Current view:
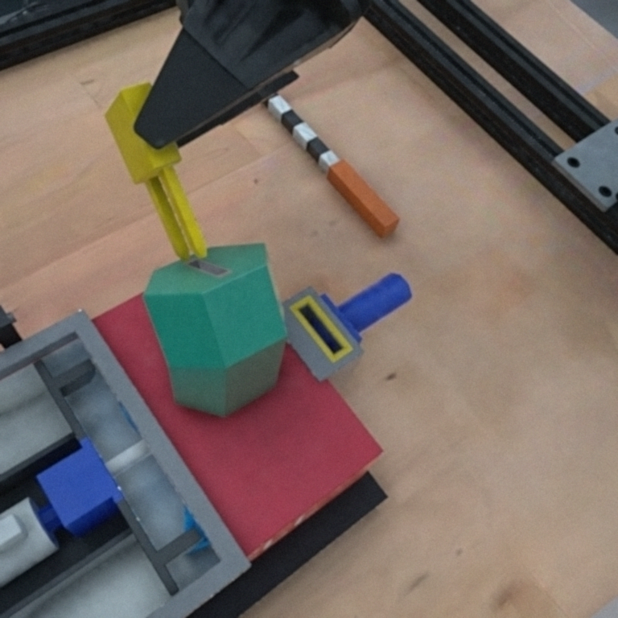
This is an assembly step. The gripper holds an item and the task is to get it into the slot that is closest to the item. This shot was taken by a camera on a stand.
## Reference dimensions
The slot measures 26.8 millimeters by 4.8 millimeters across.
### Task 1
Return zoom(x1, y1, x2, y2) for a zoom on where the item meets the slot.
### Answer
zoom(80, 10, 380, 310)
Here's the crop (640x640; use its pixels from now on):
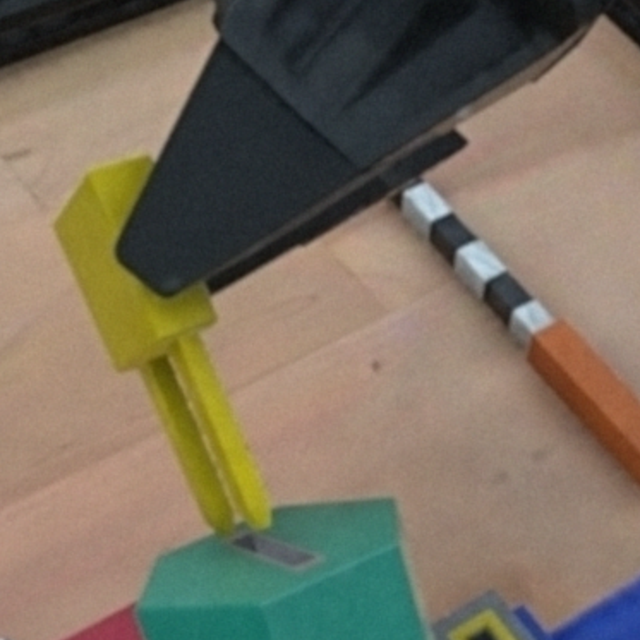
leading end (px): (244, 532)
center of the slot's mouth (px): (270, 549)
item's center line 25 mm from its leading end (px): (186, 395)
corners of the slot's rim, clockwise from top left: (227, 542), (250, 532), (317, 556), (292, 567)
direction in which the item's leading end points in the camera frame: [0.36, 0.91, 0.19]
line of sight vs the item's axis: 87°
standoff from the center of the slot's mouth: 4.3 mm
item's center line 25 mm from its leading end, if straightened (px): (199, 393)

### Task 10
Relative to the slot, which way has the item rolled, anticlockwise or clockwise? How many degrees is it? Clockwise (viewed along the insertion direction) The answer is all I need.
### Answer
1° clockwise

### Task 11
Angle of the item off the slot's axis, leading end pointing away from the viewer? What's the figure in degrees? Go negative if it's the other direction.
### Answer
-13

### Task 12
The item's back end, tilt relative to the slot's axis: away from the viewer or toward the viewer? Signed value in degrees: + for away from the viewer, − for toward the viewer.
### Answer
+13

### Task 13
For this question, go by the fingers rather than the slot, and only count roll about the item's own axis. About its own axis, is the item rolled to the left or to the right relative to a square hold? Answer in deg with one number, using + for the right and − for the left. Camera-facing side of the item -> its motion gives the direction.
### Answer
+10

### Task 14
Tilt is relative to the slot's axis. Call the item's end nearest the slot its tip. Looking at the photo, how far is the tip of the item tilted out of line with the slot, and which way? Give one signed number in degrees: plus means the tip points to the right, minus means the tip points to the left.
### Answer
5°

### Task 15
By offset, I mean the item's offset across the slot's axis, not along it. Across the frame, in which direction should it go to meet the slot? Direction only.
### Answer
right

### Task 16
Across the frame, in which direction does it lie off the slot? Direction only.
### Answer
left
